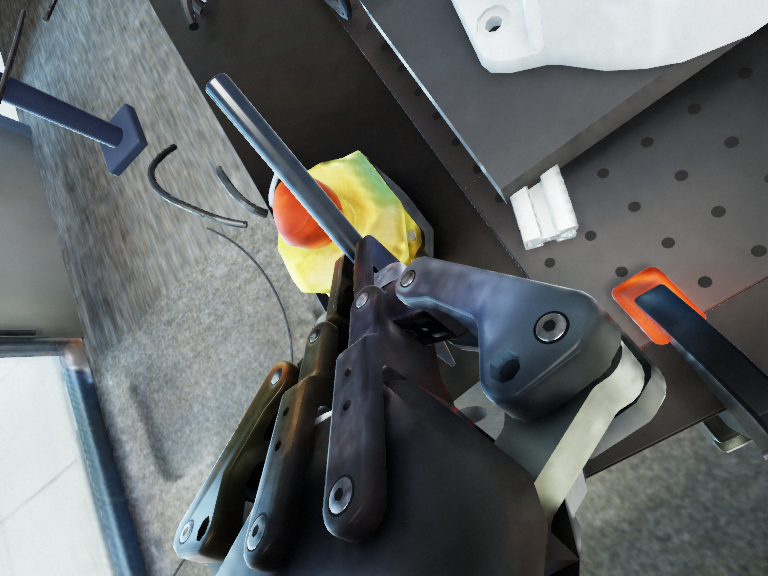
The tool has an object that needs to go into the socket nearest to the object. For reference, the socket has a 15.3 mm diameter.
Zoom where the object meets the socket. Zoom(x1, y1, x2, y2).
zoom(390, 310, 520, 440)
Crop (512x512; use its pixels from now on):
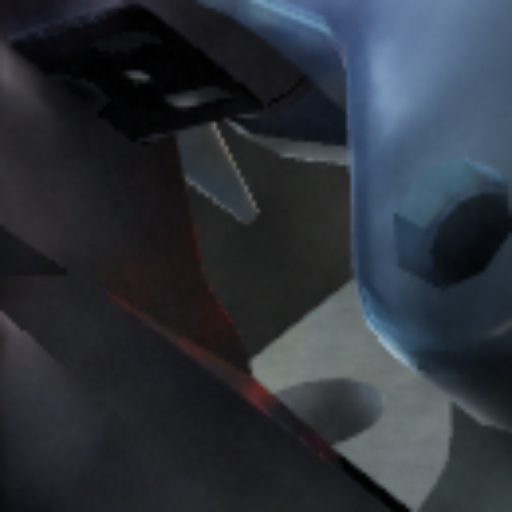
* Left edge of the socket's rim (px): (241, 429)
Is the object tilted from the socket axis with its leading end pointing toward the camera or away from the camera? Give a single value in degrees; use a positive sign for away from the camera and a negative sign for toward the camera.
7
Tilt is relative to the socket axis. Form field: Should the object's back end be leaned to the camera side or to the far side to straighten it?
The back end should be leaned 7° to the far side.
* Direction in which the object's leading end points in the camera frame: [0.64, 0.75, 0.16]
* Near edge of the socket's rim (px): (322, 448)
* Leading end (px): (251, 217)
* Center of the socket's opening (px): (312, 413)
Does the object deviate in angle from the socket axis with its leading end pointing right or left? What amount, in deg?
Right, 23°
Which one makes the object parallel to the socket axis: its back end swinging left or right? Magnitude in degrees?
Right, 23°
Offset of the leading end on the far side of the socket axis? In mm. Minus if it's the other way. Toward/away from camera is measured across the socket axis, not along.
5.6
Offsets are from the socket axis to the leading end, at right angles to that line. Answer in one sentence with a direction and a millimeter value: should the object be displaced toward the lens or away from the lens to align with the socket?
It should be displaced 5.6 mm toward the lens.
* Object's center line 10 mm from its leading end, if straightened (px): (228, 130)
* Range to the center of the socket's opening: 17.6 cm
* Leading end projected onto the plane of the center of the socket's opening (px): (299, 392)
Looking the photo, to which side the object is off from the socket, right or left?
Left
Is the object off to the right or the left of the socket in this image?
The left
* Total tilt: 24°
